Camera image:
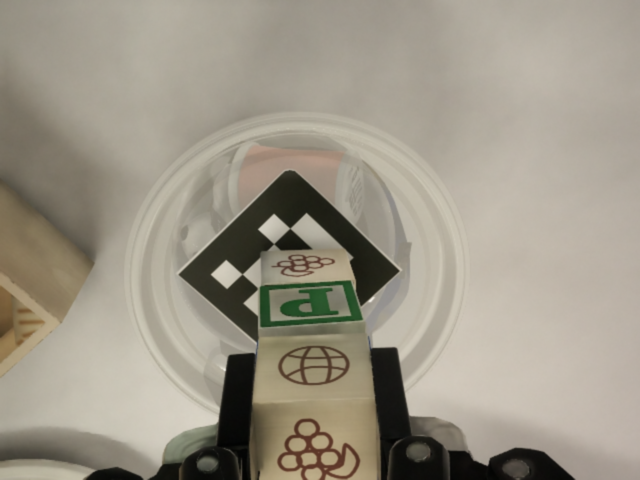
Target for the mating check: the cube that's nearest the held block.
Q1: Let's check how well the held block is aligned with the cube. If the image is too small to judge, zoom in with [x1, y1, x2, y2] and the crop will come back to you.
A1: [180, 250, 410, 480]
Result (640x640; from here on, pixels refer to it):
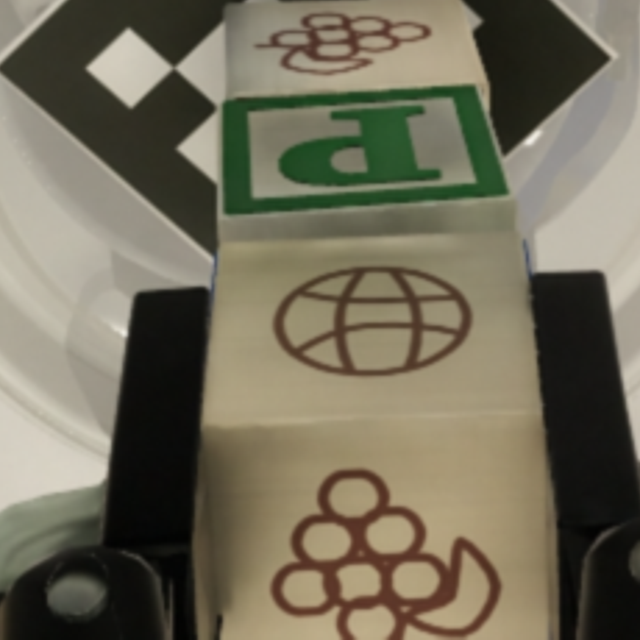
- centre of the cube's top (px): (373, 338)
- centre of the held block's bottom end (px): (375, 364)
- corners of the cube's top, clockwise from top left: (214, 215), (518, 193), (523, 455), (234, 478)
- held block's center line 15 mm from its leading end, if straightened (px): (388, 447)
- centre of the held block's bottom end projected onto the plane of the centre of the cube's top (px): (372, 338)
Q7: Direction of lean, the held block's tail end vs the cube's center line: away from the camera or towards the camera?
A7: away
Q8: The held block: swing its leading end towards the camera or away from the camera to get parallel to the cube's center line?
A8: away
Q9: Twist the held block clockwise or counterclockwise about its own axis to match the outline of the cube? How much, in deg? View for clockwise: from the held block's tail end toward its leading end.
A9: 0°
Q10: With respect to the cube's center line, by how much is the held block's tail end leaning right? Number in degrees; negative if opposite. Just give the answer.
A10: -4
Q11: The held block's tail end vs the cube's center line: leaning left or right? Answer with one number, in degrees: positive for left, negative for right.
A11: 4
